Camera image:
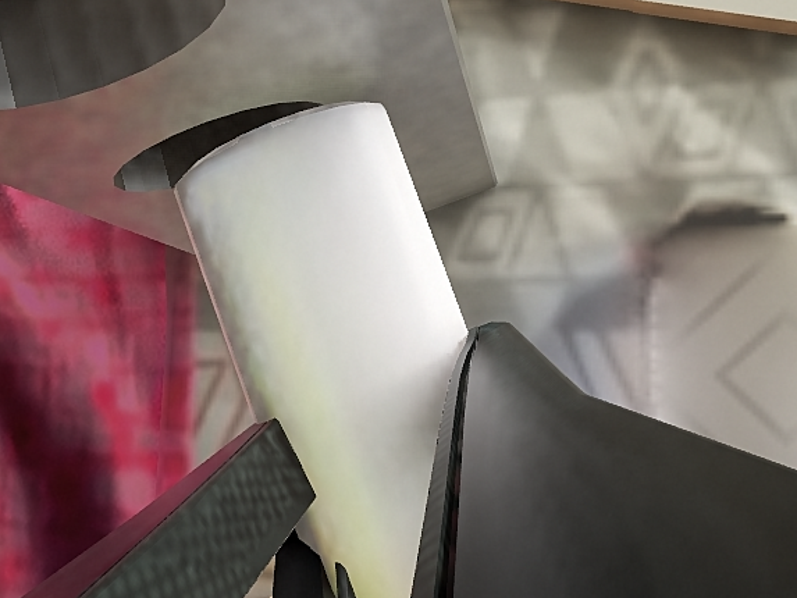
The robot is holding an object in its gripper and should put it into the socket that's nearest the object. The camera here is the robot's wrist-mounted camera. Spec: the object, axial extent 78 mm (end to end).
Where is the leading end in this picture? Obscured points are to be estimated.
x=274, y=140
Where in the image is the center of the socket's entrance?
x=220, y=149
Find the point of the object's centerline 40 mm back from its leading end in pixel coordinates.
x=399, y=487
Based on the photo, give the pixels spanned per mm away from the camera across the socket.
3.8
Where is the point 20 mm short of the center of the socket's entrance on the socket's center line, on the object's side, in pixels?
x=266, y=313
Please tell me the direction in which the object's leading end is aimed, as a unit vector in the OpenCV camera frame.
[-0.34, -0.94, 0.07]
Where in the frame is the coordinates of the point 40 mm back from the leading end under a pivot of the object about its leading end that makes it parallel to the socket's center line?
x=379, y=498
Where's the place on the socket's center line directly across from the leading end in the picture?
x=226, y=168
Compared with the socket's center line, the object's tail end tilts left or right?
right
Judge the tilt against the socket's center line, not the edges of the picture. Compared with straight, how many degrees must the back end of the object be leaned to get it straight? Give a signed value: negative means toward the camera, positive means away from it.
-5°
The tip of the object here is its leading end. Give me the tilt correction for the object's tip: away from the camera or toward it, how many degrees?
Away from the camera, 5°
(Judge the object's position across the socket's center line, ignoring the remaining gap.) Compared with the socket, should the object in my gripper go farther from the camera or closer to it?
It should go farther from the camera.
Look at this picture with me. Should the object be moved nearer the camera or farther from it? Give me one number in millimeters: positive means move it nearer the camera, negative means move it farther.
-4.2 mm
